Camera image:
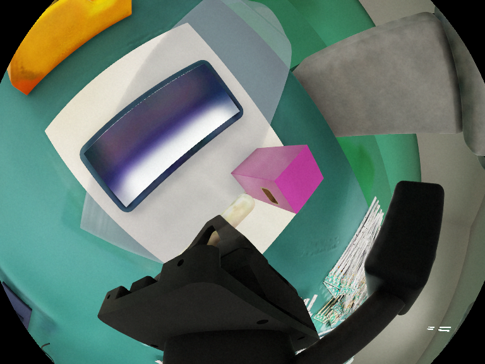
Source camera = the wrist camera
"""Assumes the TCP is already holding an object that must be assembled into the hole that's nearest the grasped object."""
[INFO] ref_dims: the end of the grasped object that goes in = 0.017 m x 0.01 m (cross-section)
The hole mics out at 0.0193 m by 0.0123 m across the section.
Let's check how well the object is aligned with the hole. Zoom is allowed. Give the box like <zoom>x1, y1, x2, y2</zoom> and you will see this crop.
<zoom>180, 150, 290, 260</zoom>
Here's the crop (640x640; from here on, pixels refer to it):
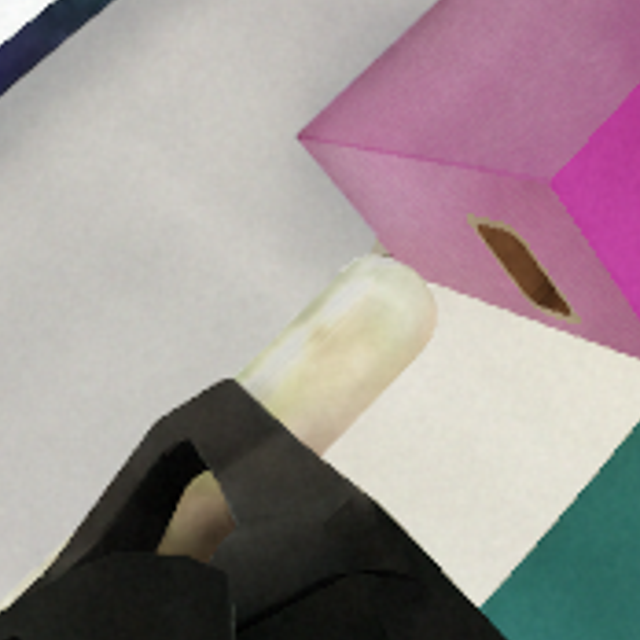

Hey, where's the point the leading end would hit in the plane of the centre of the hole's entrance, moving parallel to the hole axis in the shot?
[470, 220]

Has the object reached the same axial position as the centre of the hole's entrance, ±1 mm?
No

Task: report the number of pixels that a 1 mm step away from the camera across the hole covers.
2.0

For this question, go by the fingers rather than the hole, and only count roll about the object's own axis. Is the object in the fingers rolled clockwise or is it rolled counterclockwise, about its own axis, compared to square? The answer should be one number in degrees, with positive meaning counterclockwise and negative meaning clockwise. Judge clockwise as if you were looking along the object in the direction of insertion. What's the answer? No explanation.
-7.2

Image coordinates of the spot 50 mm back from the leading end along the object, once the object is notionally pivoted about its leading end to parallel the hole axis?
[184, 516]

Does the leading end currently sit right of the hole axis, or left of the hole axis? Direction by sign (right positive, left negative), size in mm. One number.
-11.5

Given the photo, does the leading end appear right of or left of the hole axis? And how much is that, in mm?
Left, 11.5 mm

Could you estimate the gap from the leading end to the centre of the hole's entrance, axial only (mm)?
13.0 mm

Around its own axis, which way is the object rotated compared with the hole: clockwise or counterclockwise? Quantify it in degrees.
Clockwise, 7.0 degrees

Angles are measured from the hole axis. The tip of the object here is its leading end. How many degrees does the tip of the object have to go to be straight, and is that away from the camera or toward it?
3.8°, toward the camera

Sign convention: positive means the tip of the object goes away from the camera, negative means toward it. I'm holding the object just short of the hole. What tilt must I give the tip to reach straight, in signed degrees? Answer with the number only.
-3.8

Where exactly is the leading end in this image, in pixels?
[414, 278]

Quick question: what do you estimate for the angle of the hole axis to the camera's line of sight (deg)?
72.1 degrees

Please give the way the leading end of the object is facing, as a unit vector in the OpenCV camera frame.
[0.68, -0.65, 0.32]

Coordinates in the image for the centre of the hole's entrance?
[524, 270]
